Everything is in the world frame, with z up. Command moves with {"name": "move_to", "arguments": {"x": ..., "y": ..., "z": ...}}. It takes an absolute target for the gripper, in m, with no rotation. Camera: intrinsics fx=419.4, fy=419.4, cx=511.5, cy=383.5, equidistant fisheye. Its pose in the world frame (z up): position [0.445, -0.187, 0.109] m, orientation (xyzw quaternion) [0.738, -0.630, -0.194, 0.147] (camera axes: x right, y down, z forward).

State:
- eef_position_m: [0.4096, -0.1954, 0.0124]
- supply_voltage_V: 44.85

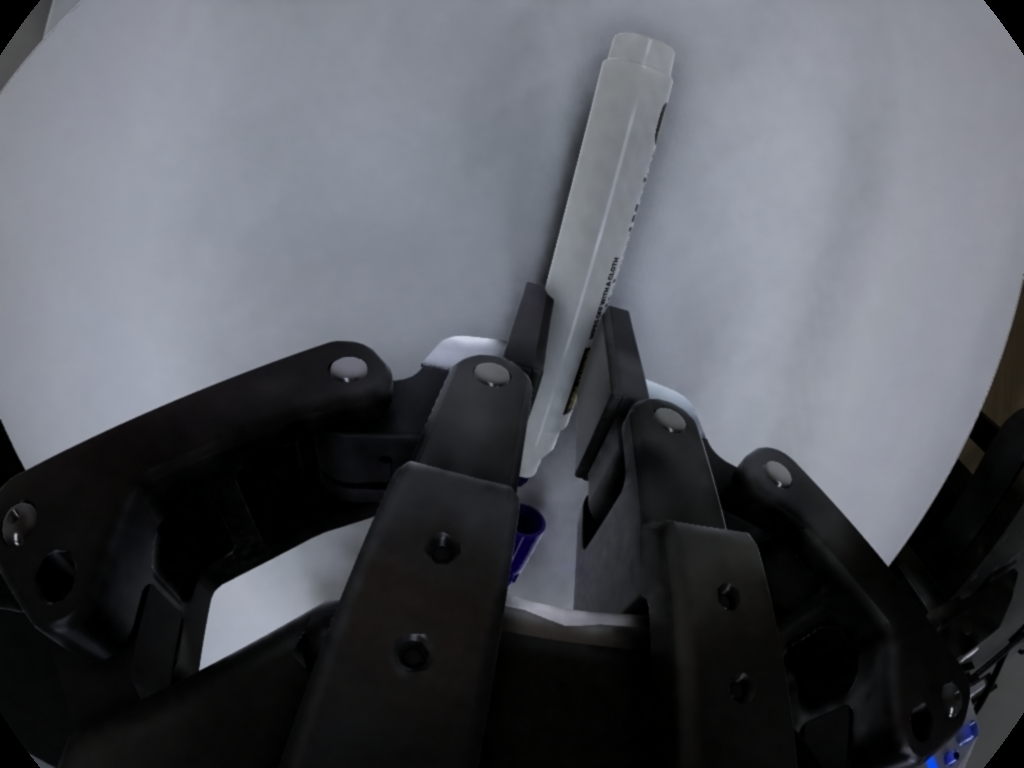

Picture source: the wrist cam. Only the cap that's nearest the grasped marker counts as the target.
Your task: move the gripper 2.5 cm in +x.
{"name": "move_to", "arguments": {"x": 0.4346, "y": -0.1954, "z": 0.0124}}
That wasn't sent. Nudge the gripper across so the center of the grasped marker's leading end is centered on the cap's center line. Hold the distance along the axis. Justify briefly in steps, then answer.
Now at [0.4096, -0.1954, 0.0124]
Move by [-0.0009, -0.0065, -0.0027]
x: 0.4096 - 0.0009 = 0.4087
y: -0.1954 - 0.0065 = -0.2019
z: 0.0124 - 0.0027 = 0.0097
Final answer: {"name": "move_to", "arguments": {"x": 0.4087, "y": -0.2019, "z": 0.0097}}
